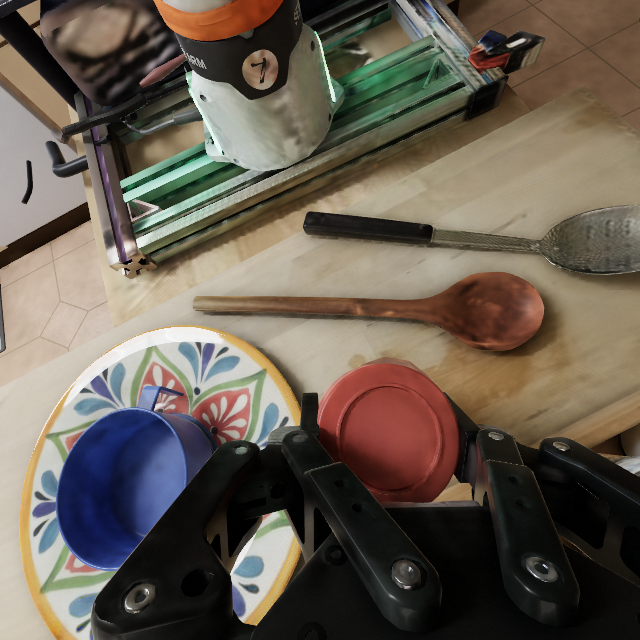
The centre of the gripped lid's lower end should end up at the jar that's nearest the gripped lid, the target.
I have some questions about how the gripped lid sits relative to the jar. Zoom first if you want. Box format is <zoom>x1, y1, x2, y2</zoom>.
<zoom>240, 260, 520, 540</zoom>
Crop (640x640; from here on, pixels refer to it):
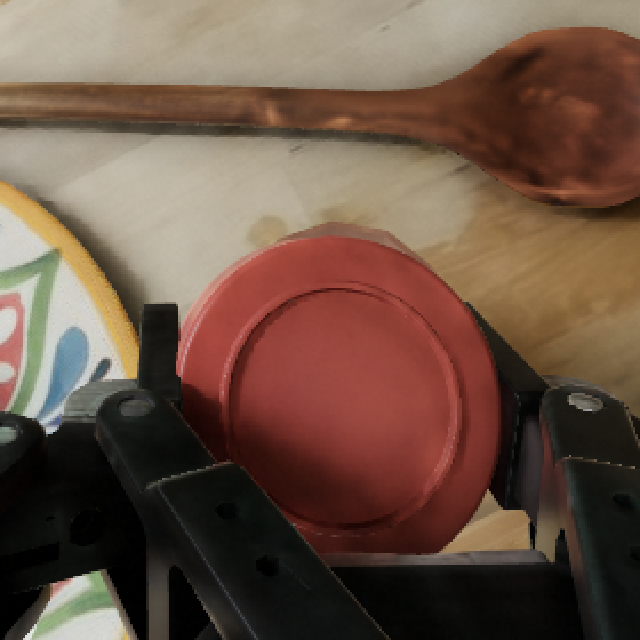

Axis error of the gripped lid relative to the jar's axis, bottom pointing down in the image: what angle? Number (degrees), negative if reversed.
-7

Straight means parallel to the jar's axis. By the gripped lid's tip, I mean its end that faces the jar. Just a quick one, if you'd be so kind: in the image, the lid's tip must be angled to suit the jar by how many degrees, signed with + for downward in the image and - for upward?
+7°

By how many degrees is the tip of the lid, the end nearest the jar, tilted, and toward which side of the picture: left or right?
13° to the left

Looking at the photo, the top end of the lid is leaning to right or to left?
right

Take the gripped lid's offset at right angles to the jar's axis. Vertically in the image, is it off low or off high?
Low

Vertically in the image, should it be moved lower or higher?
Higher

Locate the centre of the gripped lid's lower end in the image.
(317, 389)

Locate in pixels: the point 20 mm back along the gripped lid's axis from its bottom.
(342, 402)

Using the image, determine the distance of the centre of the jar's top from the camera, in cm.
18.9 cm

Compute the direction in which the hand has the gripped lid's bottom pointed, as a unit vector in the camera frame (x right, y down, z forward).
[-0.03, 0.20, 0.98]

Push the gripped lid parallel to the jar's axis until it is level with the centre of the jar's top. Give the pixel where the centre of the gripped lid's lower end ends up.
(322, 392)

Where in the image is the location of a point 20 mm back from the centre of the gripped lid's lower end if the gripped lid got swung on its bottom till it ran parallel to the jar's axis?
(313, 386)
